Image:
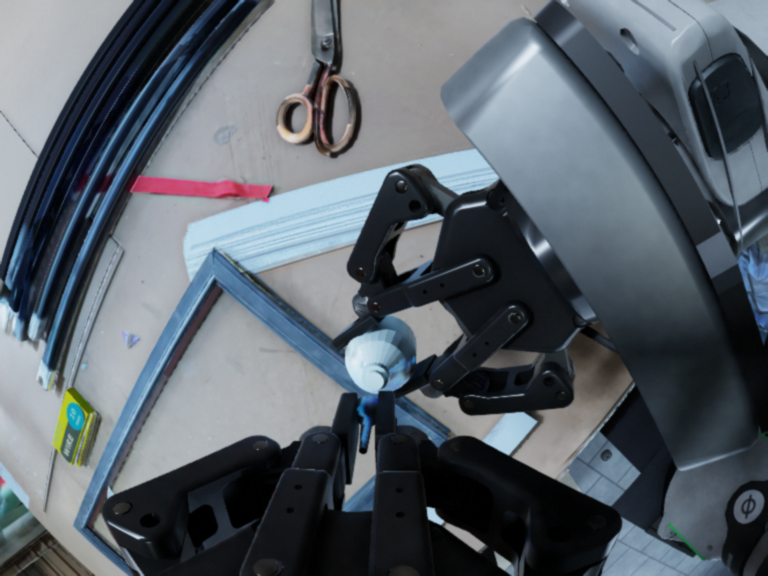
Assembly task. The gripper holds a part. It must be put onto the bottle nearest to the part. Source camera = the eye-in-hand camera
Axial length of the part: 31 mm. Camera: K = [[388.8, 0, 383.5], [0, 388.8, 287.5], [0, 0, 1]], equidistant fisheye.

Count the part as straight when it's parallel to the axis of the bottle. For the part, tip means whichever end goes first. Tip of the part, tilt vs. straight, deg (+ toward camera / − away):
4°
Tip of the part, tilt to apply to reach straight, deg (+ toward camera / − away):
-4°
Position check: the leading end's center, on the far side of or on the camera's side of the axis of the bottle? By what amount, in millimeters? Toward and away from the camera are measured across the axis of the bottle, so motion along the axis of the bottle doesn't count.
far side, 6.9 mm
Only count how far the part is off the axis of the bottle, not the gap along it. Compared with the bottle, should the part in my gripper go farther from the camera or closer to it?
It should go closer to the camera.
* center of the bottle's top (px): [374, 381]
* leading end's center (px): [368, 408]
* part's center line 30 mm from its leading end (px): [362, 447]
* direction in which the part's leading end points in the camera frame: [0.04, -0.19, 0.98]
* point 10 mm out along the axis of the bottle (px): [372, 389]
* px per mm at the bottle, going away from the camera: 2.0
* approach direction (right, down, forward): [0.05, -0.11, 0.99]
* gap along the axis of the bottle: 16.5 mm
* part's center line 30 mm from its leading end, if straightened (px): [361, 442]
